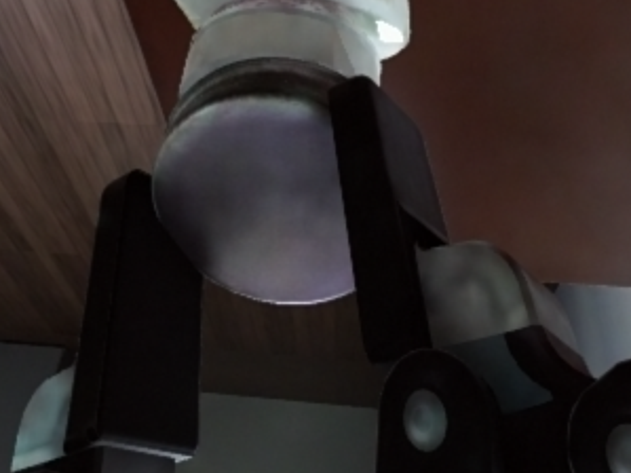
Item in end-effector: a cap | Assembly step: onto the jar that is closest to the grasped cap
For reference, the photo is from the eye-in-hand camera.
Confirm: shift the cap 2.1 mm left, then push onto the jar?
No. Swing the cap's tail end 6° right and 21° to the far side, pivoting on its leading end. Then make that move, and push it straight on.
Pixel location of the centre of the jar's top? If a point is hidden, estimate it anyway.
(277, 114)
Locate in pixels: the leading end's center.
(284, 162)
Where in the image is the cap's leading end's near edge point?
(300, 57)
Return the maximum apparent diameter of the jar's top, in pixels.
201
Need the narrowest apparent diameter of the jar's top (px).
110
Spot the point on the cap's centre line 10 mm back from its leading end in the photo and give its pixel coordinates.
(274, 205)
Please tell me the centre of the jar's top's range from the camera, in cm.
13.7 cm
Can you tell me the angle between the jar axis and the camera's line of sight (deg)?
60
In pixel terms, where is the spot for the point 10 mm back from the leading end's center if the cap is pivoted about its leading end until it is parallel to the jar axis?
(278, 219)
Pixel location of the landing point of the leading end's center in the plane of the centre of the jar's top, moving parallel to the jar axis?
(288, 115)
